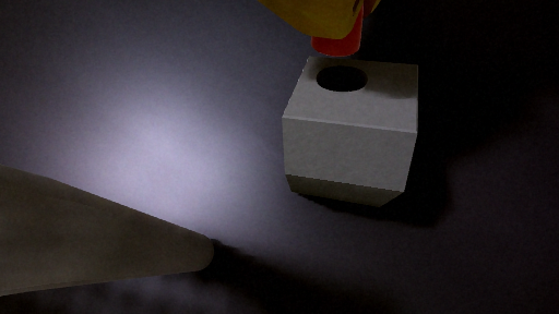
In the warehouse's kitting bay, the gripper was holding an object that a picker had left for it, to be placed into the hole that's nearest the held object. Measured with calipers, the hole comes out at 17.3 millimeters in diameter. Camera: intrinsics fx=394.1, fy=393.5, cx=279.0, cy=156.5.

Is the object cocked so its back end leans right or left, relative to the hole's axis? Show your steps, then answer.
Leading end at (334, 45)
10 mm back along its center line: (338, 15)
If it were straight, that would be at (336, 15)
The difference has a component of 2.5 px right
At about 3.22 px/mm, that's 2.5 / 3.22 = 0.8 mm
Its back end leans asin(0.8 / 10) = 5° that way, so its leading end points left
Final answer: right
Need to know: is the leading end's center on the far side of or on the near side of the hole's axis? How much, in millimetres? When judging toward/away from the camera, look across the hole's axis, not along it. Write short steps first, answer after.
Leading end at (334, 45), hole at (341, 78)
Gap along the axis ≈ 10.1 mm
Pushed straight in, it lands at (333, 72)
Its miss has a component of 5.1 px to the far side
Scale that way ≈ 1.47 px/mm
Offset = 5.1 / 1.47 = 3.5 mm
Final answer: far side, 3.5 mm
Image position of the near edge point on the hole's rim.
(341, 92)
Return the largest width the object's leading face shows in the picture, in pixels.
49 px
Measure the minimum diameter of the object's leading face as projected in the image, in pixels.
22 px
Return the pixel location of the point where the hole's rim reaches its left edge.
(315, 77)
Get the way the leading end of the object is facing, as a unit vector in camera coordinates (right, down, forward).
[-0.03, 0.74, 0.67]
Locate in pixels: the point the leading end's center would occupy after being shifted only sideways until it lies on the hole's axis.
(343, 50)
